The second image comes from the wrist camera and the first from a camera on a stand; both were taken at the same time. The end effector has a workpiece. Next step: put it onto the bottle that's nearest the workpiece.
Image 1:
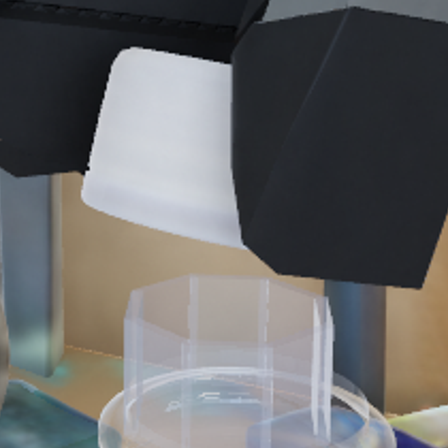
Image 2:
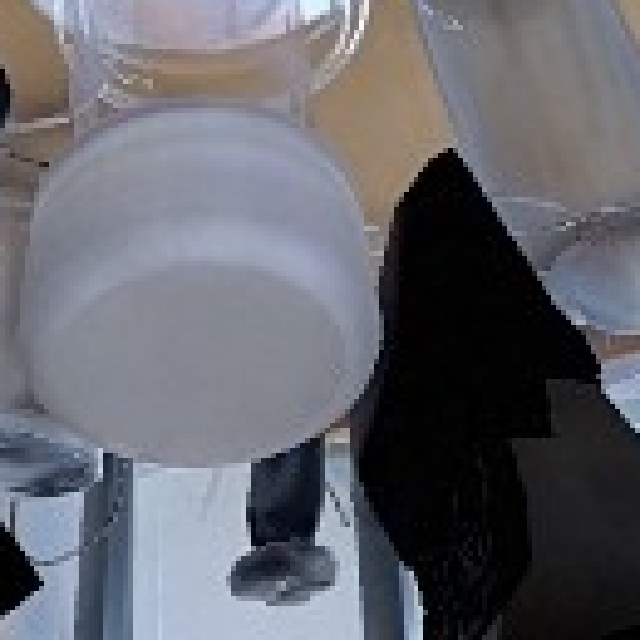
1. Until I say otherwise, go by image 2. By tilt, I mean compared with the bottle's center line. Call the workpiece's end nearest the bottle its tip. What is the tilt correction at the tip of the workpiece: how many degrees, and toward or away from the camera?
15° toward the camera

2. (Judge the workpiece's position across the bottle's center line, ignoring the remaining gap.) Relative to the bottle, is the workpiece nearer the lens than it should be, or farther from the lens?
Farther

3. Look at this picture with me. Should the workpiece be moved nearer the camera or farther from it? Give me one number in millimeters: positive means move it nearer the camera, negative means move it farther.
+3 mm

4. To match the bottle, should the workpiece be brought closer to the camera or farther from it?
Closer
